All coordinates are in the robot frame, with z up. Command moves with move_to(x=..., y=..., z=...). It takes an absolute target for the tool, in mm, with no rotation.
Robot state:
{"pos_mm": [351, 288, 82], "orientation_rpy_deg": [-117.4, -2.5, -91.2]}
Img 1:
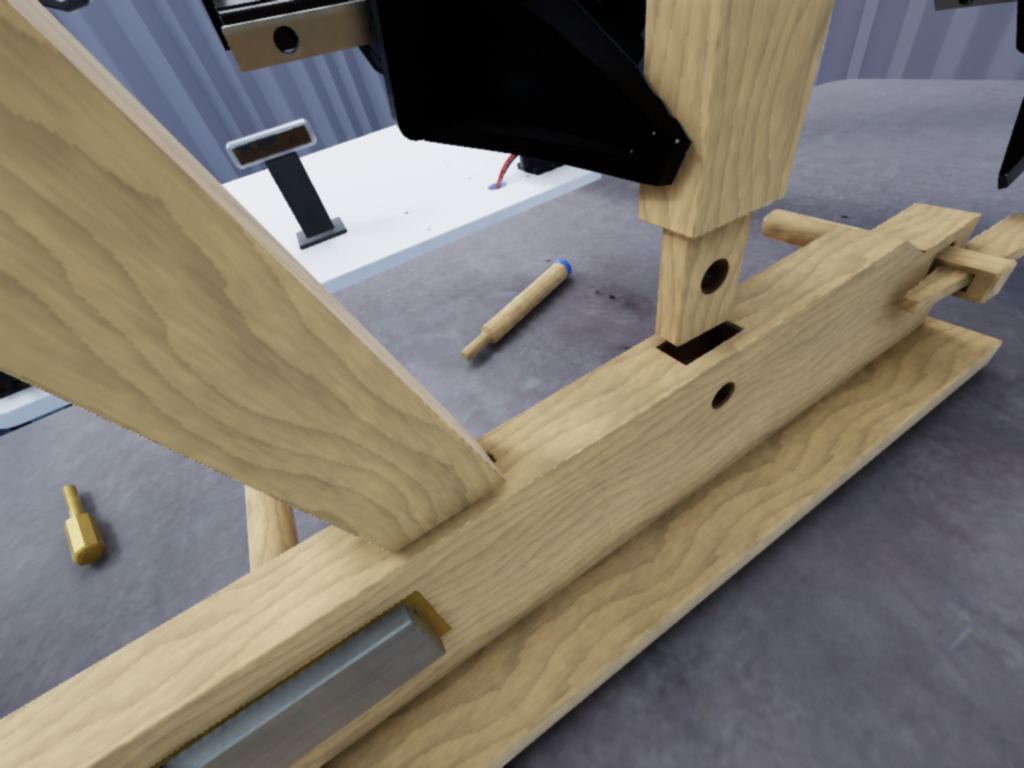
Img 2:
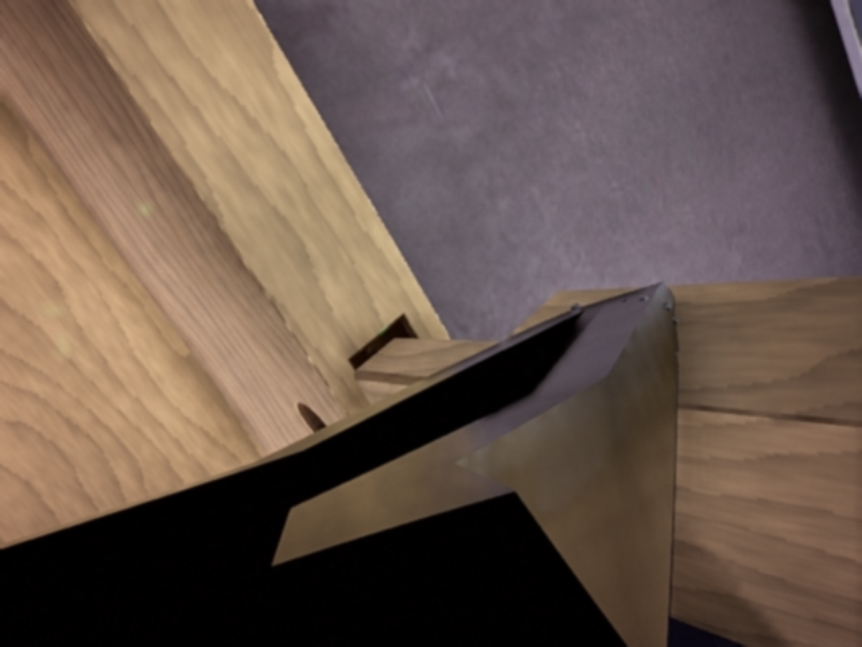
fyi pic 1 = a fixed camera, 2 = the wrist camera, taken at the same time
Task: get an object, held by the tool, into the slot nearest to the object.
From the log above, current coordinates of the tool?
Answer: [351, 288, 82]
